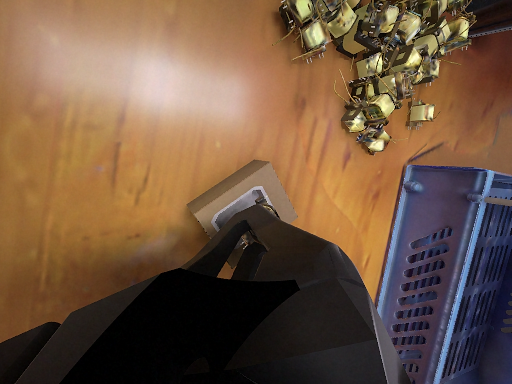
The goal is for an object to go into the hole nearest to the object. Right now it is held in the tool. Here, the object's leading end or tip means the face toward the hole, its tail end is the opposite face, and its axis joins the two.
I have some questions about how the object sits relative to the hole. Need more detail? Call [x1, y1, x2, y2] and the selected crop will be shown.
[160, 130, 290, 260]
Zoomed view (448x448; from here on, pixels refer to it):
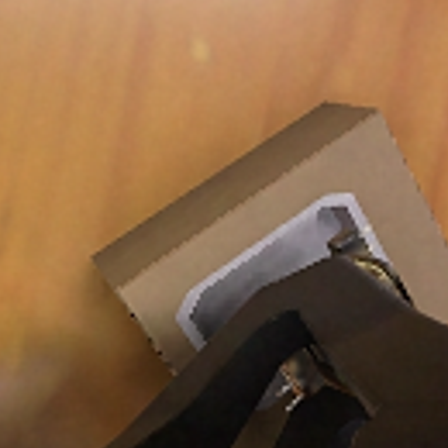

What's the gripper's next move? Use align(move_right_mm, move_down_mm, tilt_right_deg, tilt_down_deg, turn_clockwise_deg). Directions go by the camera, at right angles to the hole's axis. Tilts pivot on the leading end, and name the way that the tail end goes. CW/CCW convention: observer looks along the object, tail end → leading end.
align(1.4, 2.3, -8, 5, 1)

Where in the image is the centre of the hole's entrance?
(296, 302)

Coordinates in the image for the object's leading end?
(322, 314)

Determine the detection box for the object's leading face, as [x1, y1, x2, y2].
[227, 216, 406, 415]

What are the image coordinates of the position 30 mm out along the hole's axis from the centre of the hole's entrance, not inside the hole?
(382, 364)

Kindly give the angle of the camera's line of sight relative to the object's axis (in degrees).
34 degrees

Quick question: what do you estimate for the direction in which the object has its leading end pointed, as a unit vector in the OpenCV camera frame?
[-0.54, -0.07, 0.84]

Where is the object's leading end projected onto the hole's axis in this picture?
(331, 327)

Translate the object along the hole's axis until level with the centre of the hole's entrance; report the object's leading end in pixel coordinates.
(288, 290)

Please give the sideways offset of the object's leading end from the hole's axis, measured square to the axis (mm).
2.7 mm
